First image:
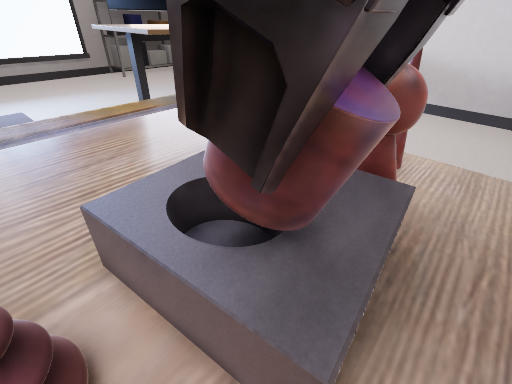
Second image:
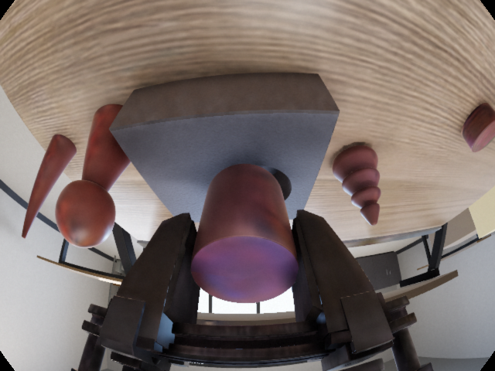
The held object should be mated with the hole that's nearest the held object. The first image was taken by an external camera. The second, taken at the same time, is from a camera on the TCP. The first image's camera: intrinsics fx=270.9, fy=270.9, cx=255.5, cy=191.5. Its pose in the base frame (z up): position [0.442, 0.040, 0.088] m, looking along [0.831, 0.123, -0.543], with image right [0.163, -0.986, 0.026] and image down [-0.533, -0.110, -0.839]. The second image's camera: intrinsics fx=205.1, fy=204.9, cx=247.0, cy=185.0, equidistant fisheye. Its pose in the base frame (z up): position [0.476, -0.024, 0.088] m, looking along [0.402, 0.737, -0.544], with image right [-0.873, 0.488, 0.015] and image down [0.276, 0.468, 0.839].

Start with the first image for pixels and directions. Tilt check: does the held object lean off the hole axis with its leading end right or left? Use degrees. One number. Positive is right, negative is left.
-18
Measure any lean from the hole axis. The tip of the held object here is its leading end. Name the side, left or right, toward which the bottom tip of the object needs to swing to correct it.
right
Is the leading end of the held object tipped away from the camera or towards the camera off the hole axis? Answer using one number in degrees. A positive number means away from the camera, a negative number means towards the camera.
16
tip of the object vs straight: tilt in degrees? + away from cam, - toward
+16°
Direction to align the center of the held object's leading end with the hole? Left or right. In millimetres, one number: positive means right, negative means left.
-11.5
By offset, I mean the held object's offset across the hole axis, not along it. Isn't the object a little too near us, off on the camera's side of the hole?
Yes
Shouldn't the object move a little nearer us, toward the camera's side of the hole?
No
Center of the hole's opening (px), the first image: (227, 204)
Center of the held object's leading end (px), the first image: (260, 180)
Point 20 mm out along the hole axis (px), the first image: (225, 154)
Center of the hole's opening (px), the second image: (254, 192)
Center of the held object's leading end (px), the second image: (244, 202)
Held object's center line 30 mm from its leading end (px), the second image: (244, 253)
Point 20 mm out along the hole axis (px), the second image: (256, 227)
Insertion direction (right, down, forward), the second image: [-0.01, -0.84, 0.54]
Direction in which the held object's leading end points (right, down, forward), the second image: [0.00, -0.54, 0.84]
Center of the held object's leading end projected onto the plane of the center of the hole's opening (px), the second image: (244, 181)
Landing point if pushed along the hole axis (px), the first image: (259, 209)
